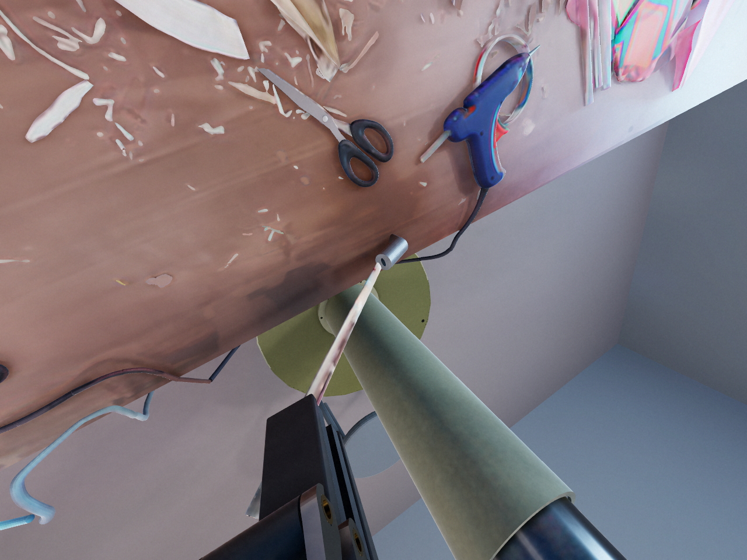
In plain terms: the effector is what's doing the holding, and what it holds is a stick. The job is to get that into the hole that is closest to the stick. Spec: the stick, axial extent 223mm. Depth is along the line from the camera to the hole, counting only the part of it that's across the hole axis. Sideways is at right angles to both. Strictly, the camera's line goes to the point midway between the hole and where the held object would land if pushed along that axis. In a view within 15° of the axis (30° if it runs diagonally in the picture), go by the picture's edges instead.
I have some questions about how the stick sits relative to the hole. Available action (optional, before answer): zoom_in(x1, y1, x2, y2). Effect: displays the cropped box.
zoom_in(310, 220, 410, 320)
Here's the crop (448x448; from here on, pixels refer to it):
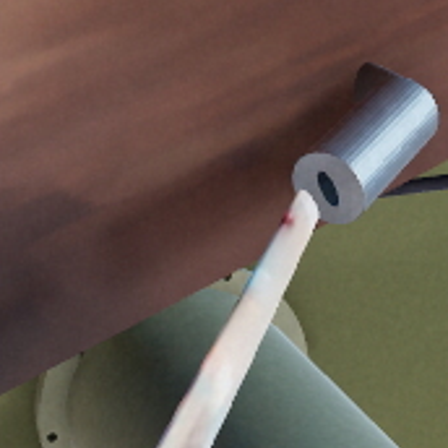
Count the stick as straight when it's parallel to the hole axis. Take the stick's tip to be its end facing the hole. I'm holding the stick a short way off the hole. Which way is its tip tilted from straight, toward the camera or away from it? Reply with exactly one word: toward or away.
away
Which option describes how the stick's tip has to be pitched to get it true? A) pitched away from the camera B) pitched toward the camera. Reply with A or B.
B
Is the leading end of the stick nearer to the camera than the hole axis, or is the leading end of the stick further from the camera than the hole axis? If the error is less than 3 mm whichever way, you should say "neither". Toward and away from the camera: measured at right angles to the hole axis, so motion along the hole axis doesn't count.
neither
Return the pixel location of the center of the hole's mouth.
(328, 189)
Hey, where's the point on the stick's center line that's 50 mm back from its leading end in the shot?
(258, 307)
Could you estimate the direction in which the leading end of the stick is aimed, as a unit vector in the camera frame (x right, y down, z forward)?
[0.23, -0.48, 0.85]
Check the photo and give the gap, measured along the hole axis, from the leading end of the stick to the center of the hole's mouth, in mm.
11.1 mm
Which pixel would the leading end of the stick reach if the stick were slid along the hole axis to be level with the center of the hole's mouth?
(330, 181)
